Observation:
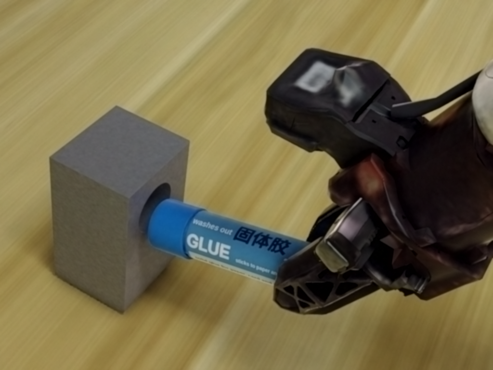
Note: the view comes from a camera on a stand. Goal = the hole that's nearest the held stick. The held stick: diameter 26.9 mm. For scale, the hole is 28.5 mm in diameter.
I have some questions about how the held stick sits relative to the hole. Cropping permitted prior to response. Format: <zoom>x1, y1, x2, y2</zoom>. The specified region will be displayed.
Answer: <zoom>90, 140, 300, 350</zoom>
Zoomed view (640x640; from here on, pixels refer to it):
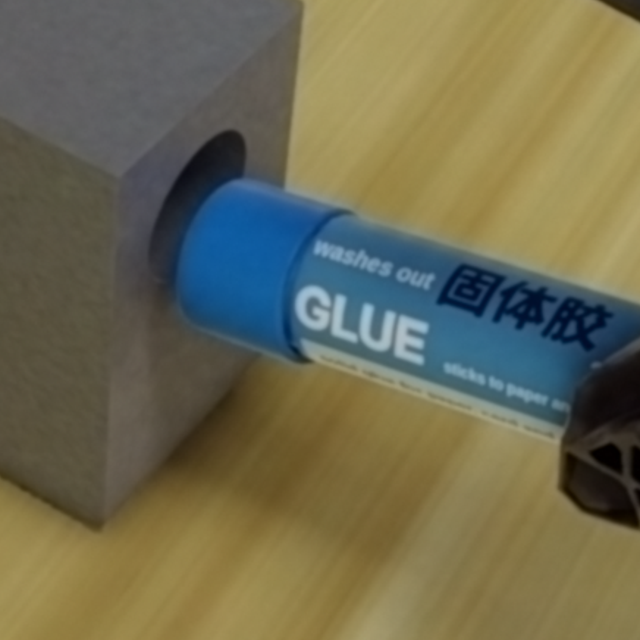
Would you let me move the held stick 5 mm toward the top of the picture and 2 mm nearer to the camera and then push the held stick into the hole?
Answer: Not yet. Swing the held stick's tail end 8° toward the bottom of the picture and 12° further from the camera, pivoting on its leading end. Then make that move, and guide it straight in.
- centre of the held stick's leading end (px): (223, 254)
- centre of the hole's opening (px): (198, 206)
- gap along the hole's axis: 7 mm
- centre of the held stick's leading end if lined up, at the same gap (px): (233, 224)
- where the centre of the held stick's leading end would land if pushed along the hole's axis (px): (188, 235)
